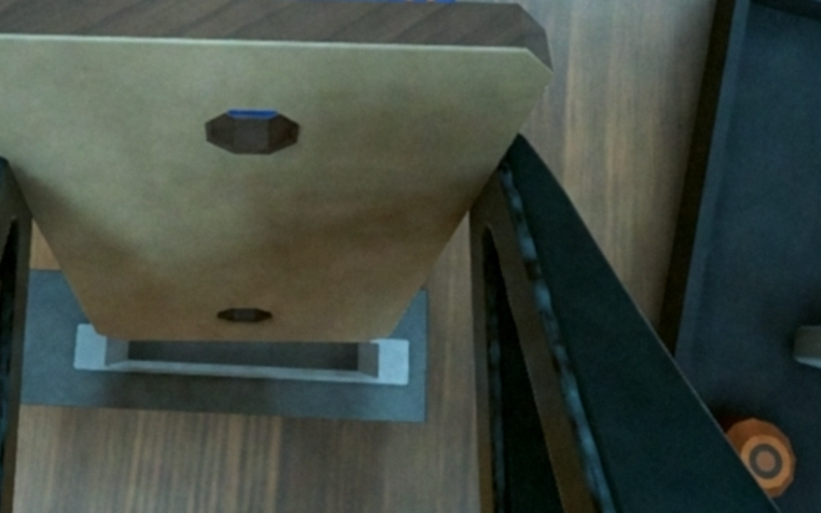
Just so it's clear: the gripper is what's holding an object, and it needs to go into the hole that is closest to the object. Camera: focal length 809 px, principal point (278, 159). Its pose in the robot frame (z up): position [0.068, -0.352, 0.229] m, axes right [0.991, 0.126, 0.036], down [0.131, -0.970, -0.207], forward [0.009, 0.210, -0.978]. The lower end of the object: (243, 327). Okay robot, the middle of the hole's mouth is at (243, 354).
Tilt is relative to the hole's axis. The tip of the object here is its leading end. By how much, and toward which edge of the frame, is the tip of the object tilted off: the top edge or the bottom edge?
16° toward the bottom edge
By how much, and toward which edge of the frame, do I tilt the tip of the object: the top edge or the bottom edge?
16° toward the top edge
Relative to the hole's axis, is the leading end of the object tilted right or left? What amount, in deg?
1 degree left
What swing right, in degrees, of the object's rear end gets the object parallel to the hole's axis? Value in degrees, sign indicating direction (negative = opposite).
-1
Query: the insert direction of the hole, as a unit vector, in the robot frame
[0.00, 0.00, -1.00]
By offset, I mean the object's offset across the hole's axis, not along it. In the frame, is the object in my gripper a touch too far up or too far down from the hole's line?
up
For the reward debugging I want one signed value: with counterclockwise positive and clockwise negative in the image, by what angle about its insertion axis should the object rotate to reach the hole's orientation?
-2°
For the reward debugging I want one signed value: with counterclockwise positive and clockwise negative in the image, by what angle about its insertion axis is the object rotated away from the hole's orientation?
2°
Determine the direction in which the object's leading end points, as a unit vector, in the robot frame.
[0.02, -0.27, -0.96]
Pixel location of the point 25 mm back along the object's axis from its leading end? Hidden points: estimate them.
(245, 287)
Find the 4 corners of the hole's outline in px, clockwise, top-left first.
(107, 329), (379, 342), (378, 379), (104, 366)
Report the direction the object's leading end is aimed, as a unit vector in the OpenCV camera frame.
[-0.05, 0.46, 0.88]
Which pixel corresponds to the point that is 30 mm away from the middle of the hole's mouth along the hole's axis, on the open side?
(241, 359)
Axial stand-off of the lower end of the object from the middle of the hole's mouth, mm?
Can't tell exactly from nearly end-on: probably 2 to 21 mm. A look from the side would settle it.
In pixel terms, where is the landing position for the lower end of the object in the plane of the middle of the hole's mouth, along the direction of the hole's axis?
(244, 327)
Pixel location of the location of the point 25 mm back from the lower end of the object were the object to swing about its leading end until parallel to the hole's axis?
(243, 326)
